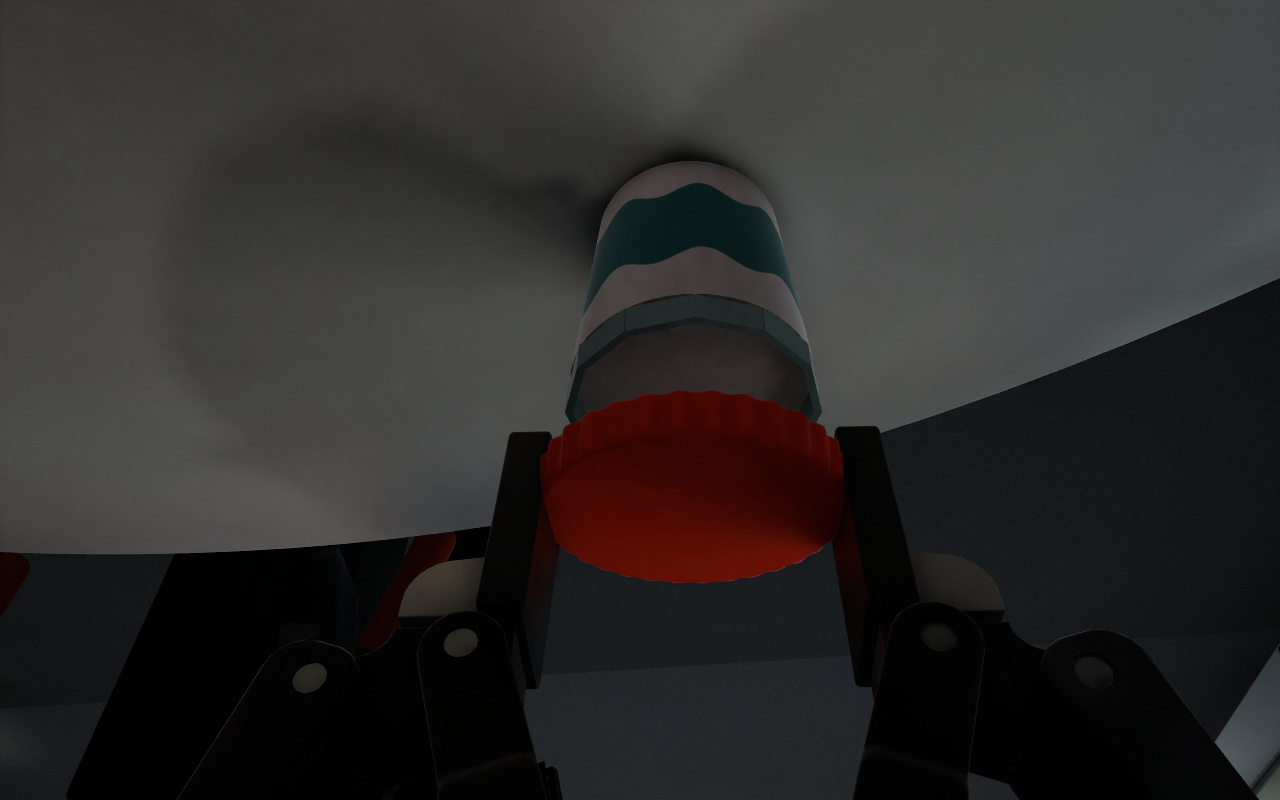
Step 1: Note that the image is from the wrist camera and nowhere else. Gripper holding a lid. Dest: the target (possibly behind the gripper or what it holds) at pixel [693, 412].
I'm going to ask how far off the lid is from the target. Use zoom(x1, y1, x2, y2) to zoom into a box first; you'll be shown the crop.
zoom(420, 160, 930, 670)
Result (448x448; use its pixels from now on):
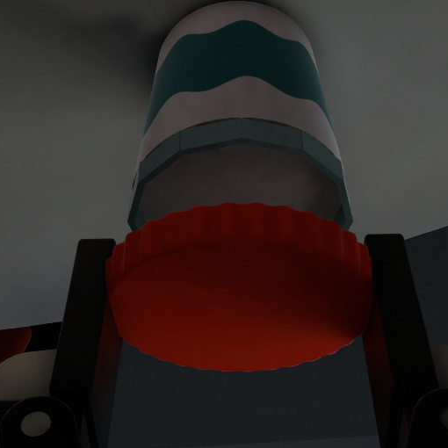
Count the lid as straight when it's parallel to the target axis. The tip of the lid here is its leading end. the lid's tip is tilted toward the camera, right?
yes
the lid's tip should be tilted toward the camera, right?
no
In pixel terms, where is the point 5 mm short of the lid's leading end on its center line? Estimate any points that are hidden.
(239, 301)
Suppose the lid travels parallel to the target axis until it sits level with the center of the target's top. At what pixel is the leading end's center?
(237, 222)
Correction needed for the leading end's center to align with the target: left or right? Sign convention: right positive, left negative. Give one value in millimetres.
0.5
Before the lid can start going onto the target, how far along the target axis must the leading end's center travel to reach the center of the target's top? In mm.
14.7 mm
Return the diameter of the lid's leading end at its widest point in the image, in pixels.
272
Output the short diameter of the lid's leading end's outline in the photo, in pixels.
140
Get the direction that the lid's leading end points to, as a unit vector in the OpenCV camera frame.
[0.02, -0.81, 0.58]
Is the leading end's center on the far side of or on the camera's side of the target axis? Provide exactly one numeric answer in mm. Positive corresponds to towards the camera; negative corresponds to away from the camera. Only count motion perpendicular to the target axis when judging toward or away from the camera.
-0.3
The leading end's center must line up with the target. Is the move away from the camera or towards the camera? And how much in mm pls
0.3 mm towards
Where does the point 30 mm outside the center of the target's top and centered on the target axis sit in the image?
(243, 345)
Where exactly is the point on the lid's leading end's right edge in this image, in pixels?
(375, 276)
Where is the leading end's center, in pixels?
(238, 279)
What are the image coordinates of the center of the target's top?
(239, 221)
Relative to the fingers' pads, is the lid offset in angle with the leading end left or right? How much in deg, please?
0°
